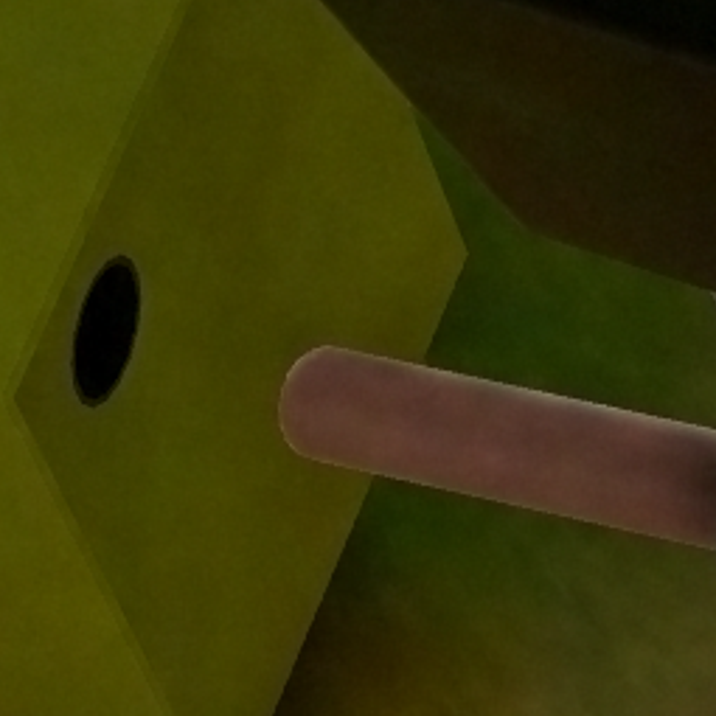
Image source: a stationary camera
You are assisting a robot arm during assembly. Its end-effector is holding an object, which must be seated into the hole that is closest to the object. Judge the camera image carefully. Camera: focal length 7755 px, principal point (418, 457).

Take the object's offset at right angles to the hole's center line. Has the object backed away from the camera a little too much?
No

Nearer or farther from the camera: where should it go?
farther

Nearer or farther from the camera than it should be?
nearer

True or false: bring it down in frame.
False

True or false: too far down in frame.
True
